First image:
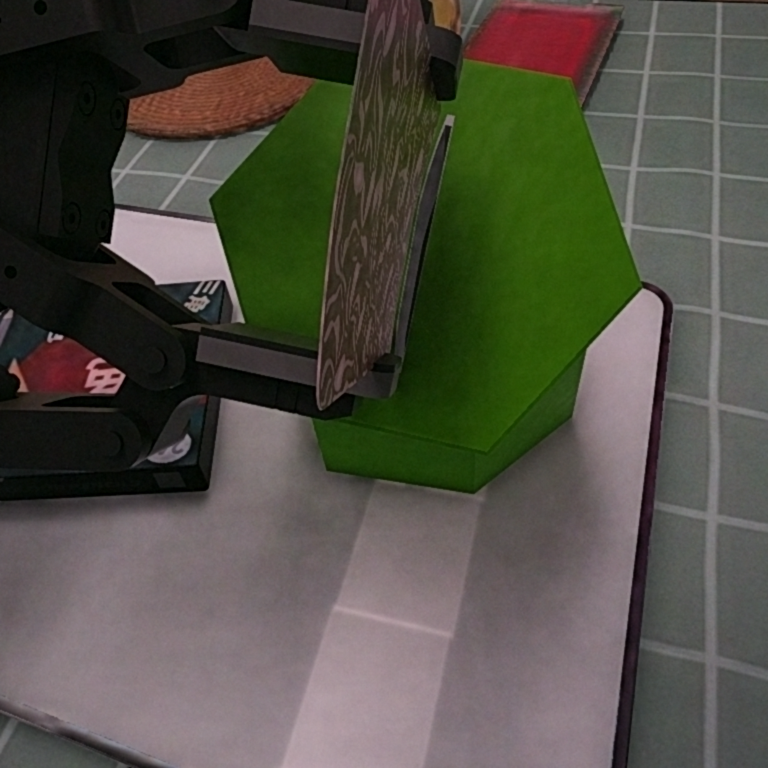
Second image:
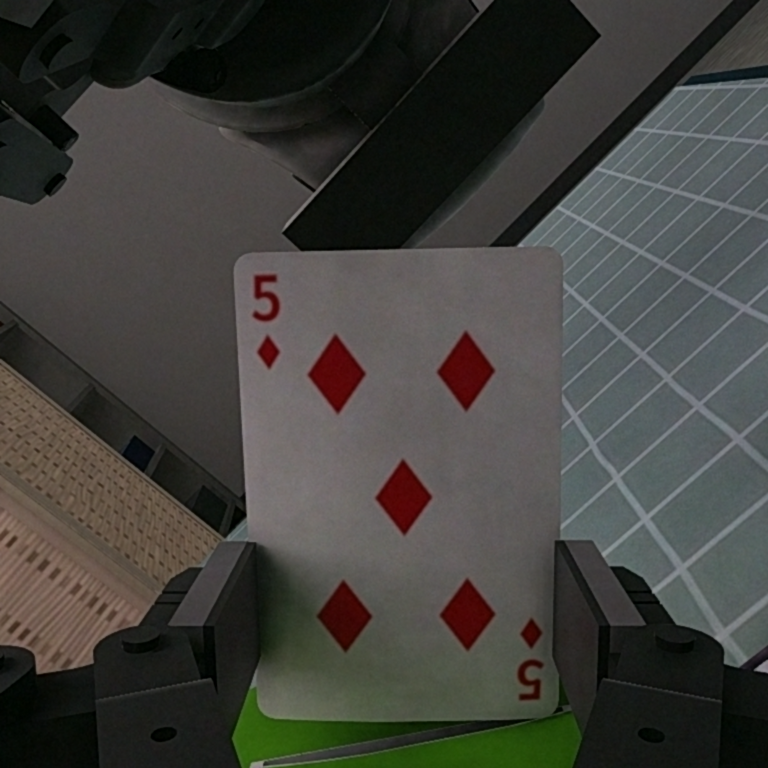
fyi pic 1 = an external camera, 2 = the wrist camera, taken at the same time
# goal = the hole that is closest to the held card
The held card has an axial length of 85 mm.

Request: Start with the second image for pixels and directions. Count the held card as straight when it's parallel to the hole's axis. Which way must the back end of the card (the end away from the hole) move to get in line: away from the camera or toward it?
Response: Away from the camera
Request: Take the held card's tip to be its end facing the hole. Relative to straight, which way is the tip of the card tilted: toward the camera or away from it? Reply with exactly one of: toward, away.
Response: away
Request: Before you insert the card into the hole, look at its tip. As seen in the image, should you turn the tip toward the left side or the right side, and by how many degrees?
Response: The right side, 11 degrees
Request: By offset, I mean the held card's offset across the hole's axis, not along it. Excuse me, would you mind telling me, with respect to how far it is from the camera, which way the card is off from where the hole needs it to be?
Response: Too near the camera
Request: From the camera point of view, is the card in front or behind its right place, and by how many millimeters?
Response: In front, 2 mm
